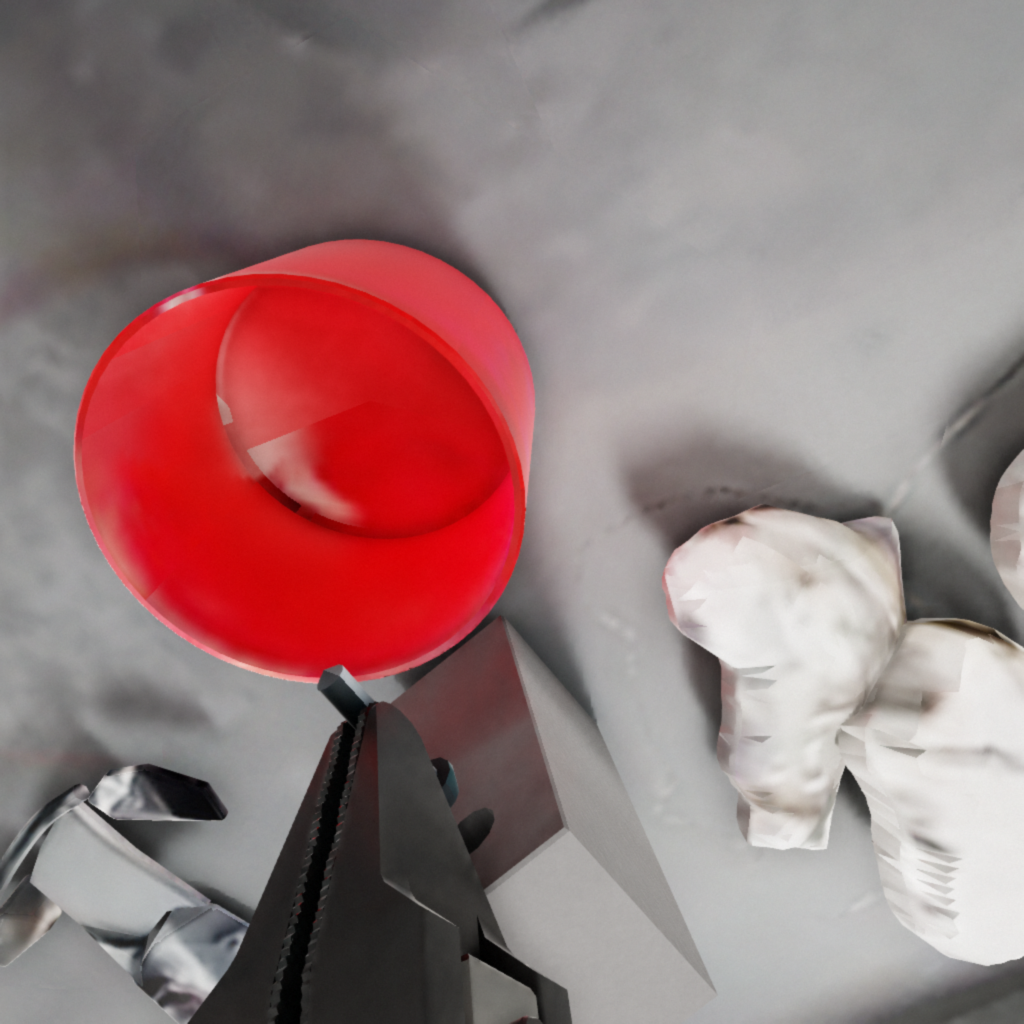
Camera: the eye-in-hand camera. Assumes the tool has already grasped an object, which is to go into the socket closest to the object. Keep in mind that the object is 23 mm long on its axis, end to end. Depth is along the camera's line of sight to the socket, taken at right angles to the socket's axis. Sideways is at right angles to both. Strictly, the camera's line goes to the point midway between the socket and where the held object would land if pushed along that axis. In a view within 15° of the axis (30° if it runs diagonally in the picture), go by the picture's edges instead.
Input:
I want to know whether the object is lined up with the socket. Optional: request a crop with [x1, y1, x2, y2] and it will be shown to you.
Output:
[240, 520, 590, 870]
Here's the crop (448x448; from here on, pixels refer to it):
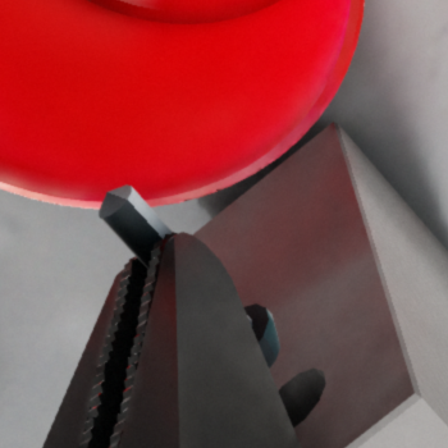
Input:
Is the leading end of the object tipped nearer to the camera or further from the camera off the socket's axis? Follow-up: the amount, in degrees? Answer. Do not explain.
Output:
5° further
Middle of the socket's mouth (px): [293, 402]
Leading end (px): [261, 361]
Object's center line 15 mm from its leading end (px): [161, 251]
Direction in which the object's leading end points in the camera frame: [0.58, 0.75, 0.31]
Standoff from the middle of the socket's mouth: 5 mm
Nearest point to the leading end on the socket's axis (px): [257, 364]
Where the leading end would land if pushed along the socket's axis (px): [296, 399]
